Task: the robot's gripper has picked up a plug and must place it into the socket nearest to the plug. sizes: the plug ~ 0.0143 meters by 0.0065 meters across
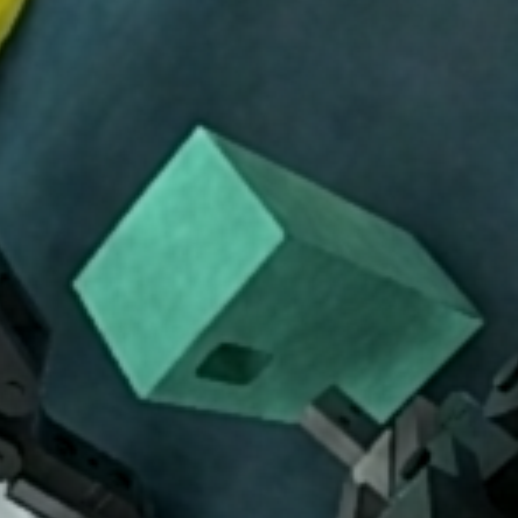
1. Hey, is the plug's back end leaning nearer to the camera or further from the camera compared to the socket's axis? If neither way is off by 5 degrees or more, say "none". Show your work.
If it were straight, the plug would be seen about 64° from end-on
It's seen about 86° from end-on
Its back end leans 86 - 64 = 22° further from the camera, so its leading end points nearer to the camera
Answer: further

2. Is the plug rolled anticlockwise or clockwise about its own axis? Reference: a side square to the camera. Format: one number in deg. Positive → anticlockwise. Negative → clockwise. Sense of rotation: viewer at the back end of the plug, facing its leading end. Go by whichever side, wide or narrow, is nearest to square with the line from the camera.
25

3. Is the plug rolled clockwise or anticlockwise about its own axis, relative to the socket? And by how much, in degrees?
6 degrees anticlockwise

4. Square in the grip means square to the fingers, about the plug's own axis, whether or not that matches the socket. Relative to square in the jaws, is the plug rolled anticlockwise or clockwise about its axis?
anticlockwise

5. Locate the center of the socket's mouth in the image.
(234, 365)

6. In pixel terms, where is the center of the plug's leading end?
(315, 401)

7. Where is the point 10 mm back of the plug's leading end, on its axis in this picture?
(360, 441)

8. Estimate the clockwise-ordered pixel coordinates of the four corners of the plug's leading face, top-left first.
(310, 402), (334, 382), (318, 400), (294, 421)

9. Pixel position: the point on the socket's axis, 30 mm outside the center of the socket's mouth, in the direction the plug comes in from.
(326, 499)

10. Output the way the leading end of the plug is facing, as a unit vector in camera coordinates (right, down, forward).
[-0.76, -0.65, 0.06]

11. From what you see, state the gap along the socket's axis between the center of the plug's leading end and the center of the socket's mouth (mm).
14.8

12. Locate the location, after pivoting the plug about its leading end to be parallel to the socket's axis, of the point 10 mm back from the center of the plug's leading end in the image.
(347, 446)

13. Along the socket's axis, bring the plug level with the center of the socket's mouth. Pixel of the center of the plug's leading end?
(269, 338)

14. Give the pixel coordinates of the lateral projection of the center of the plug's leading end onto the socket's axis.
(278, 429)
